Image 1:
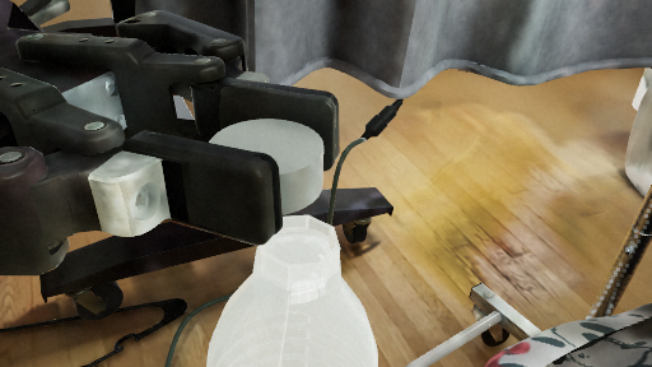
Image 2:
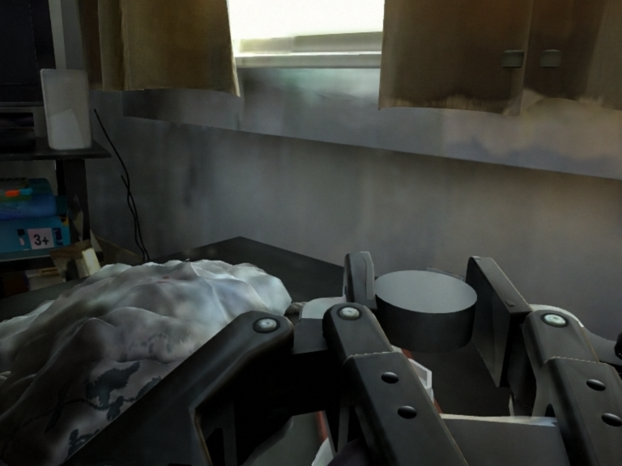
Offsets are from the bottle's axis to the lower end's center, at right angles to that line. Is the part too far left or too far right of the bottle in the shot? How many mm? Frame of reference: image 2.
Right, 6.3 mm

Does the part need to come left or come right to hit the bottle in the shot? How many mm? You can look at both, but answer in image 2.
Left, 6.3 mm

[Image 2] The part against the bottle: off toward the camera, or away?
toward the camera

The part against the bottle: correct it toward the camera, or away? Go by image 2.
away

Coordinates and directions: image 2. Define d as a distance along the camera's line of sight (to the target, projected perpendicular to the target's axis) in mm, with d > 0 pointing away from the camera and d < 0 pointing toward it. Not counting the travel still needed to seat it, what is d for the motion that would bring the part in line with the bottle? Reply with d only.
6.6

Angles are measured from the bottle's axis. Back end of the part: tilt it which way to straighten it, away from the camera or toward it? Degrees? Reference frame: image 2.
Away from the camera, 2.5°

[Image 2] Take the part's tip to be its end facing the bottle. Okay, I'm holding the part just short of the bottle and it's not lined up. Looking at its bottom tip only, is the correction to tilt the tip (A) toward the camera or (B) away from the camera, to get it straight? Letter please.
A
